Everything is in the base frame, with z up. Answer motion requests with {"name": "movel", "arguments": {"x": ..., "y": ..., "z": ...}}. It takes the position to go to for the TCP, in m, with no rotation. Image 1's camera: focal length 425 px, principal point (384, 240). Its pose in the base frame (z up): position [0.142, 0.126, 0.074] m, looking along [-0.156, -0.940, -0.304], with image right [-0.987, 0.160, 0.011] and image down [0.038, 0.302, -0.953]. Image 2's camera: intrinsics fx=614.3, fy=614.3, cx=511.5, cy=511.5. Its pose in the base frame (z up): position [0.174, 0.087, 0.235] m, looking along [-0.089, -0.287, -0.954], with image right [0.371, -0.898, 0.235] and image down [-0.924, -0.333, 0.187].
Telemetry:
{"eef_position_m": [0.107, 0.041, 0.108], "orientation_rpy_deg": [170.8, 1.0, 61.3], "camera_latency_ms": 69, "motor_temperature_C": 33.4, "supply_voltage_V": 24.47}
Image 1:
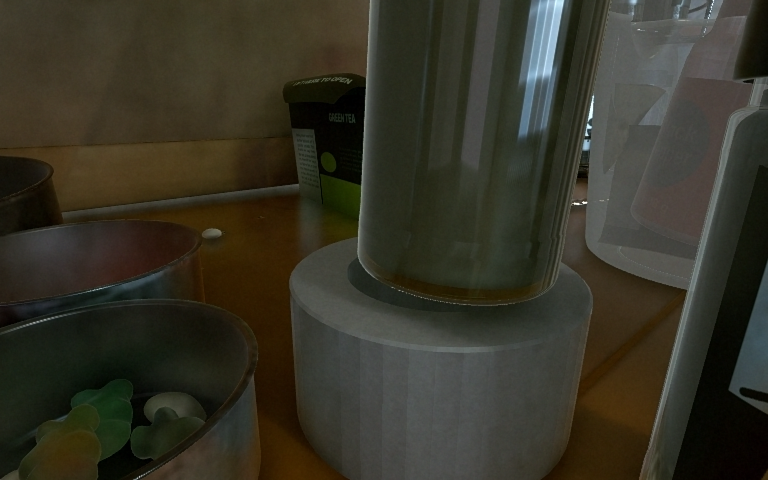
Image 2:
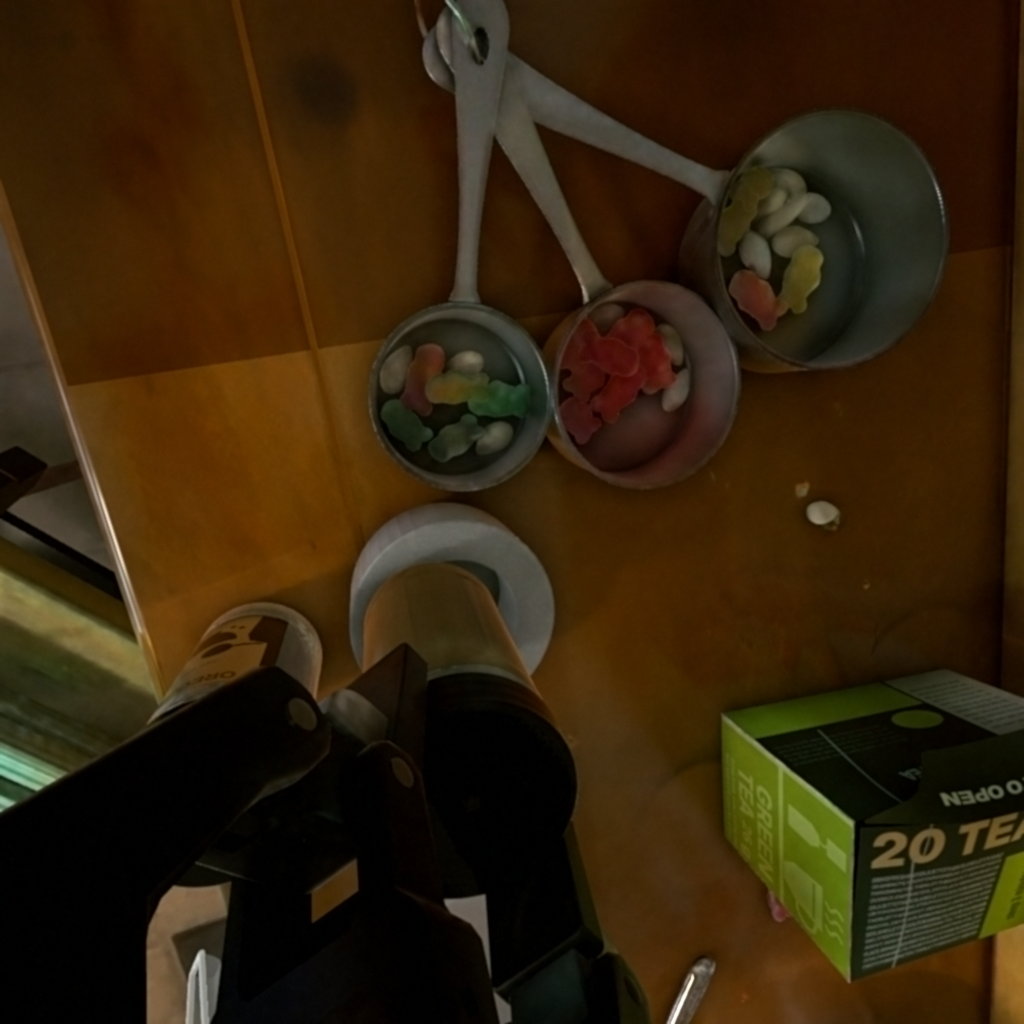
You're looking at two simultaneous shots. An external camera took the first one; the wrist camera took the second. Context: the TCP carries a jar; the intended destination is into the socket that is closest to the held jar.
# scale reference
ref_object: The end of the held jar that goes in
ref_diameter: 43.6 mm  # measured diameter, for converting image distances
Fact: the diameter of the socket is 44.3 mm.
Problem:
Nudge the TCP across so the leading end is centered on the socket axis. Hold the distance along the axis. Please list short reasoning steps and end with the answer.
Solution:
Now at [0.107, 0.041, 0.108]
Move by [0.001, -0.009, 0.000]
x: 0.107 + 0.001 = 0.108
y: 0.041 - 0.009 = 0.032
z: 0.108 + 0.000 = 0.108
Final answer: {"name": "movel", "arguments": {"x": 0.108, "y": 0.032, "z": 0.108}}
